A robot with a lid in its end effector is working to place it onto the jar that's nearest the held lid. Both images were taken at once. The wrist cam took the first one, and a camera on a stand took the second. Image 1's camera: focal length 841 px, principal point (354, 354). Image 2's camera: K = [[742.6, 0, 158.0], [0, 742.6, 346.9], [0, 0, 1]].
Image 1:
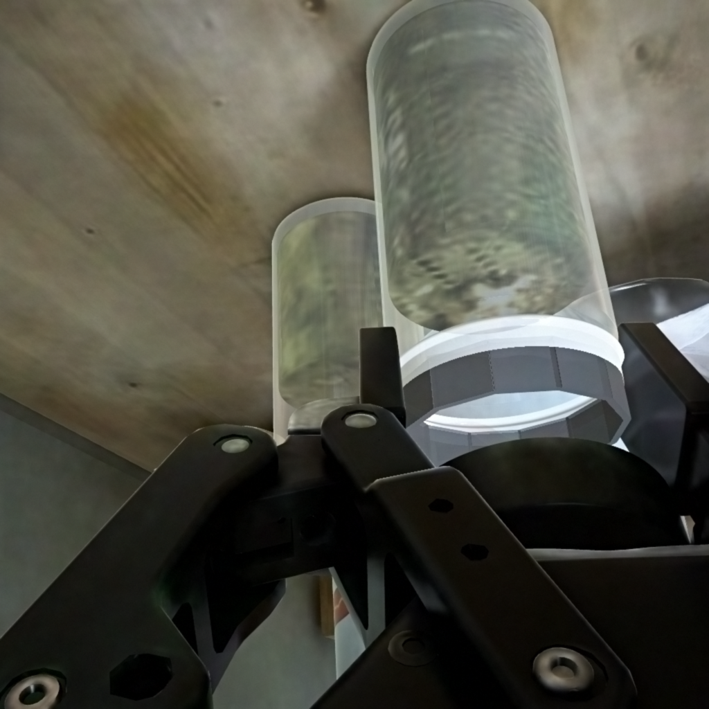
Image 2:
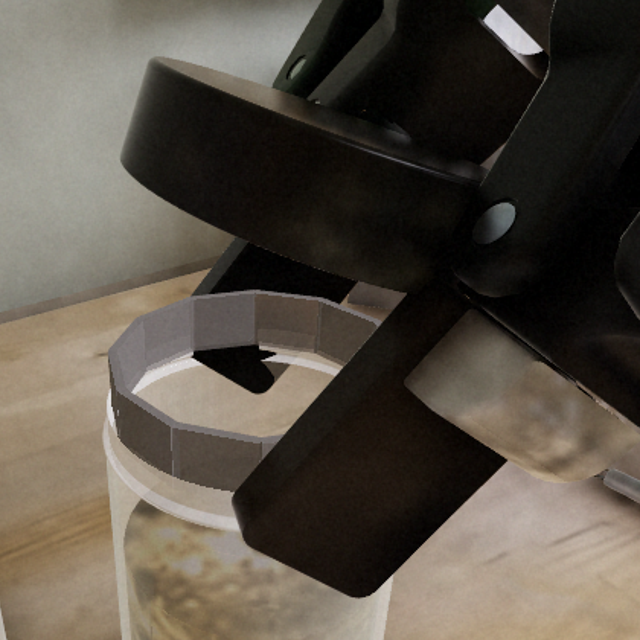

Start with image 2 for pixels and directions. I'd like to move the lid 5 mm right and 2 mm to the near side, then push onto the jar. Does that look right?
No. That move goes the wrong way. Tilt the lid's back end 18 degrees left and 8 degrees to the near side, pivoting on its leading end. Move the lid 5 mm left and 2 mm to the near side. Then guide it straight on.

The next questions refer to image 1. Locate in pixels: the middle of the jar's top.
(511, 438)

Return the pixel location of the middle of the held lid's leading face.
(528, 533)

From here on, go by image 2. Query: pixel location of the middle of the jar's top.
(258, 351)

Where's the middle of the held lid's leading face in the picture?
(298, 215)

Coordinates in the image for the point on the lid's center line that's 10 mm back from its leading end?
(327, 143)

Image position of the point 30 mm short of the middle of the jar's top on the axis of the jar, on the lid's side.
(266, 146)

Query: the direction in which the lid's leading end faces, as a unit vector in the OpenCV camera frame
[-0.30, 0.87, 0.40]

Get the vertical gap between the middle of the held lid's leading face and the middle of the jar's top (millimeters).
20 mm

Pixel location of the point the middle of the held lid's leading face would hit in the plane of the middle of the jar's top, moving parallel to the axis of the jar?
(289, 345)

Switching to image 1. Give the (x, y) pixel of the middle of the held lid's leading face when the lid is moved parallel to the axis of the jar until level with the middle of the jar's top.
(511, 428)
